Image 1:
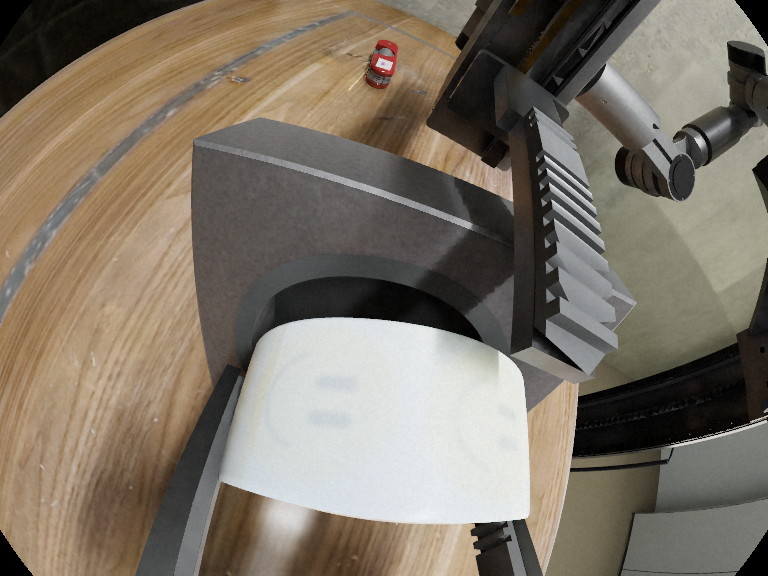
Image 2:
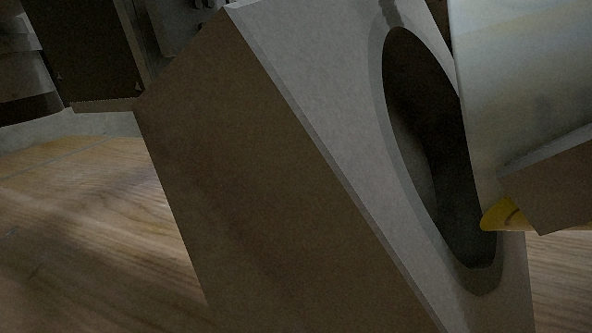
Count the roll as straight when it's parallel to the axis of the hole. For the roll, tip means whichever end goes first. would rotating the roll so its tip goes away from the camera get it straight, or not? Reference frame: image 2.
yes
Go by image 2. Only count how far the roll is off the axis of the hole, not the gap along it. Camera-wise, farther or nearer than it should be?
Farther
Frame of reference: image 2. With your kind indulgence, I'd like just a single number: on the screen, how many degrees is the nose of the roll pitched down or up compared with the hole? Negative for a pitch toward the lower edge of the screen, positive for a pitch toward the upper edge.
+12°
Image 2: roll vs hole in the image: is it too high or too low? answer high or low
high
